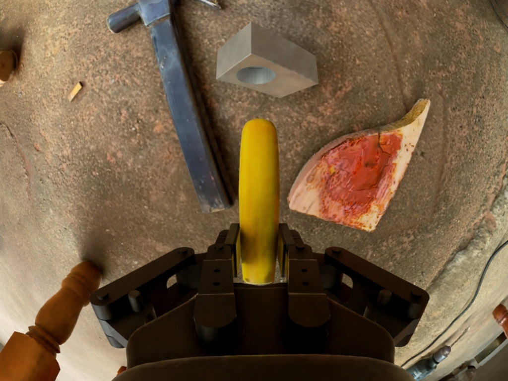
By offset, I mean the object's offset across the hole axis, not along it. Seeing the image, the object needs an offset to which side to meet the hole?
The left

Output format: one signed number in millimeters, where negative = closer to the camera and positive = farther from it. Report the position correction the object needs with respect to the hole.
-11

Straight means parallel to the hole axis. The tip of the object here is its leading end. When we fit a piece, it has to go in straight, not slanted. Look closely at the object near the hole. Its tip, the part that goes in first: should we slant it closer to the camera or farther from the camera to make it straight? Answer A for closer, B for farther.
A

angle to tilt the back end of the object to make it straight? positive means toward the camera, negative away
-9°
